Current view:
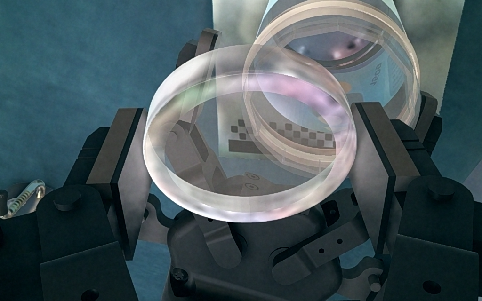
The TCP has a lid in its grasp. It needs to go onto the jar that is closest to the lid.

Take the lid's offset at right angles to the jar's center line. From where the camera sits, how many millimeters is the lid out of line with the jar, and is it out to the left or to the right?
21.2 mm, to the left
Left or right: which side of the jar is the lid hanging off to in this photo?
left
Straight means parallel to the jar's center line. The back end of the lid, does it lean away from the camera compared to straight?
Yes
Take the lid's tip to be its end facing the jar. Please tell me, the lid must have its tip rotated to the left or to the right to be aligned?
To the right.
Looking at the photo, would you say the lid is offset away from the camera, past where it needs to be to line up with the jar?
Yes
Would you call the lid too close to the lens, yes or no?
No
